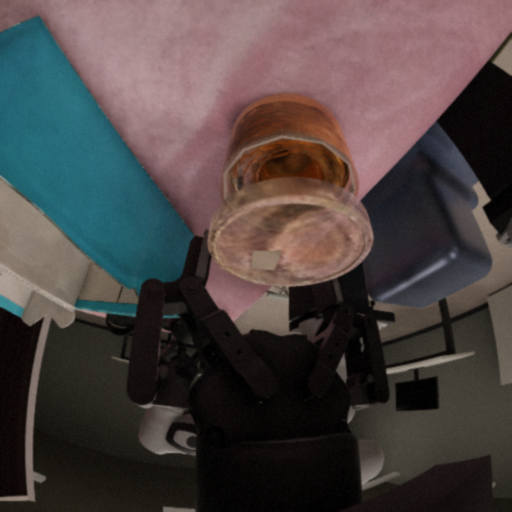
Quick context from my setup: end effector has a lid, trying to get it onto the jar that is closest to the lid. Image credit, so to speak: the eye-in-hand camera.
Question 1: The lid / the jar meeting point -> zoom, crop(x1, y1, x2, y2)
crop(170, 90, 400, 320)
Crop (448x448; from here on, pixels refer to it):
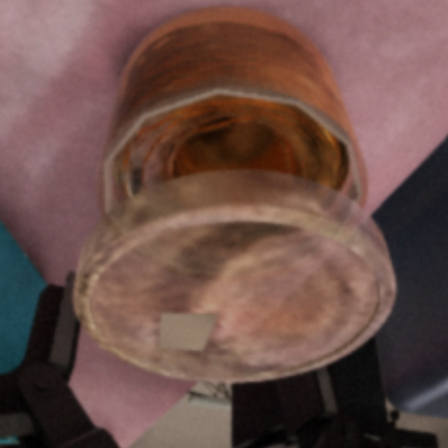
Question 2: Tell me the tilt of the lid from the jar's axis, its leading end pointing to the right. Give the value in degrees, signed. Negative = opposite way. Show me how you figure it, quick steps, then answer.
Leading end at (234, 286)
10 mm back along its center line: (235, 316)
If it were straight, that would be at (234, 316)
The difference has a component of 0.8 px to the right
At about 3.65 px/mm, that's 0.8 / 3.65 = 0.2 mm
Its tail end leans asin(0.2 / 10) = 1° that way, so its leading end points to the left
Answer: -1
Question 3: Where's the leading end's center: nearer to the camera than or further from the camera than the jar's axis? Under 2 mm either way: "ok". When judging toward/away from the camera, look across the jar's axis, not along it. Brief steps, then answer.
Leading end at (234, 286), jar at (232, 200)
Gap along the axis ≈ 27.4 mm
Pushed straight on, it lands at (232, 215)
Its miss has a component of 15.1 px further from the camera
Scale that way ≈ 2.2 px/mm
Offset = 15.1 / 2.2 = 6.9 mm
Answer: further
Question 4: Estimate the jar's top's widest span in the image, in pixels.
257 px
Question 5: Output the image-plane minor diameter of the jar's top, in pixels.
182 px
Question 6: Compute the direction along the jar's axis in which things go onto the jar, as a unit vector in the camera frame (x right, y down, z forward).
[0.06, -0.86, 0.50]
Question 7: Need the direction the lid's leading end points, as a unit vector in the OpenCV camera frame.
[0.04, -0.86, 0.50]
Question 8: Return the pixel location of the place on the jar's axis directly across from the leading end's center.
(234, 272)
